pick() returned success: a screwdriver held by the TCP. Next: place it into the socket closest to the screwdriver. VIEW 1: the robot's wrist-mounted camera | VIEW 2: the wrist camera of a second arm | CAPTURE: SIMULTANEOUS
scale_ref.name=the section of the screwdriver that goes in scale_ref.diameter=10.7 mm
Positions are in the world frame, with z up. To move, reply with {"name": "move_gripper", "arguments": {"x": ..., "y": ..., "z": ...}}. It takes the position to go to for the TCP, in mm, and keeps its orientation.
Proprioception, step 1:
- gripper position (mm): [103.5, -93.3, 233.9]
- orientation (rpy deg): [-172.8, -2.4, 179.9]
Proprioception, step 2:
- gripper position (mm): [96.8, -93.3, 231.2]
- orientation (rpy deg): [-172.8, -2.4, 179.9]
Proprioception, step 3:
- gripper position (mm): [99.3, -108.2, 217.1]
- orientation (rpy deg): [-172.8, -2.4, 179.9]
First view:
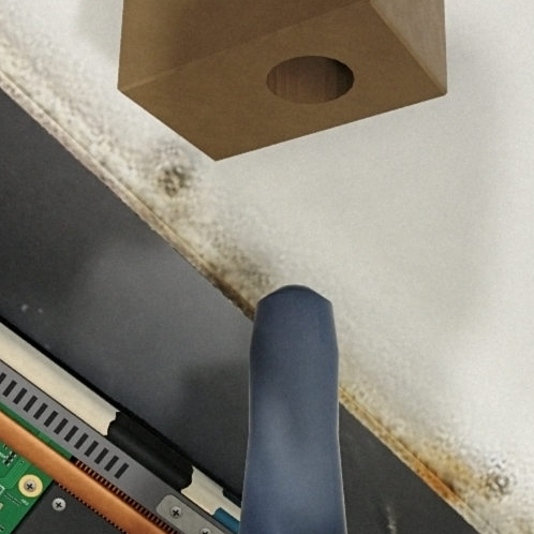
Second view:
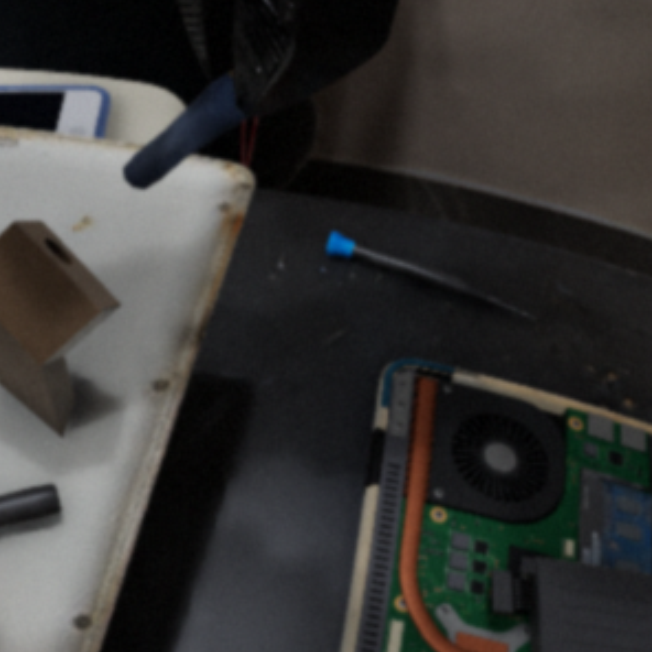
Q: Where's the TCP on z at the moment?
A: 217.1 mm

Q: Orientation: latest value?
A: [-172.8, -2.4, 179.9]

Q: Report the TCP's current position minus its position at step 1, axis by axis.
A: [-4.2, -14.9, -16.8]
